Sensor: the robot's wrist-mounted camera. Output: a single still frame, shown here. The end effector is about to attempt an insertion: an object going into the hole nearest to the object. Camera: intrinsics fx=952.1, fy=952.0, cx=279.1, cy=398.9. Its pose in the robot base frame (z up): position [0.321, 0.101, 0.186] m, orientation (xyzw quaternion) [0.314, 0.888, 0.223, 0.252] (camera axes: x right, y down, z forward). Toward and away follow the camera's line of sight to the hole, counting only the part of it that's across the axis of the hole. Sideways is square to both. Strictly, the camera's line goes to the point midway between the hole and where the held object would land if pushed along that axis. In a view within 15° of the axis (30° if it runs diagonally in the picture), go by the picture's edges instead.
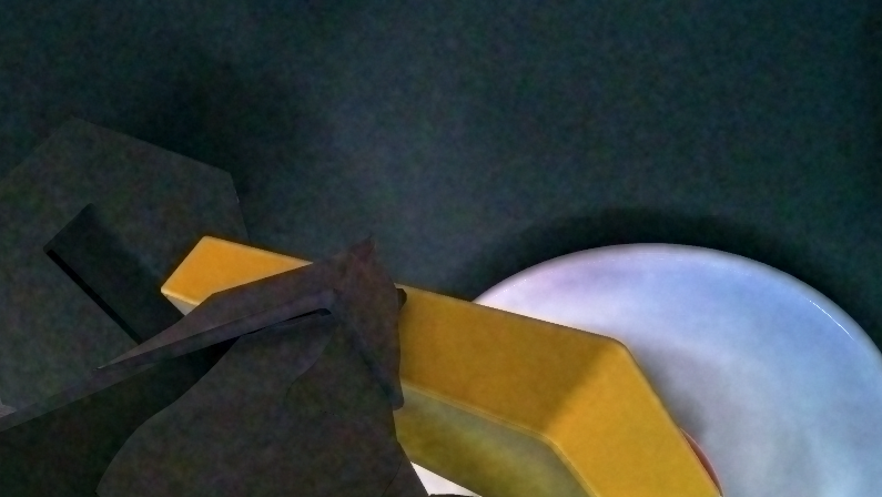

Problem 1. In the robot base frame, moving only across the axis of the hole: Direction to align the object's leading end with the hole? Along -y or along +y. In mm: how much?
14.1 mm -y
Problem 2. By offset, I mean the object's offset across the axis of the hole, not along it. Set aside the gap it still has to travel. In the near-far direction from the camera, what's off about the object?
It's too far from the camera.
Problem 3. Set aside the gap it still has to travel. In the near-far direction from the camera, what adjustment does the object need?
Move it nearer the camera.
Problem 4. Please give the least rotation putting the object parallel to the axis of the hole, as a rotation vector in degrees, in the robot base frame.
[10, -8, 17]
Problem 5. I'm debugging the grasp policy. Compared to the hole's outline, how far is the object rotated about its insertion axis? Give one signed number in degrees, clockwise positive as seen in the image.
-7°
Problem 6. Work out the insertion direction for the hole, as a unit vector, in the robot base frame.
[0.85, 0.00, -0.53]
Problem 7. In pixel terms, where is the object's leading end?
[233, 314]
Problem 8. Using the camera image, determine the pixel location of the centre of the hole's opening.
[122, 281]
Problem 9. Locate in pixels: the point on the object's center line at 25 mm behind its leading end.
[323, 349]
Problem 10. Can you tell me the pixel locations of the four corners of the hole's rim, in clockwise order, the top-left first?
[41, 249], [90, 201], [199, 312], [154, 360]
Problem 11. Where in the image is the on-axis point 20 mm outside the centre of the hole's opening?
[156, 256]
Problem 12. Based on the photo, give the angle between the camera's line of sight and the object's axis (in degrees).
31
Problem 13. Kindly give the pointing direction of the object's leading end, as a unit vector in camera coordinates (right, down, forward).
[-0.52, -0.26, 0.81]
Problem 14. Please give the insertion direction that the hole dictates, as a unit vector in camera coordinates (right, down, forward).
[-0.41, 0.09, 0.91]
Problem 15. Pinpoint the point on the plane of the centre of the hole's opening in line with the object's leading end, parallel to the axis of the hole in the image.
[177, 340]
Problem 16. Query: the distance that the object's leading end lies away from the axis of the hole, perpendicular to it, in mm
14.1
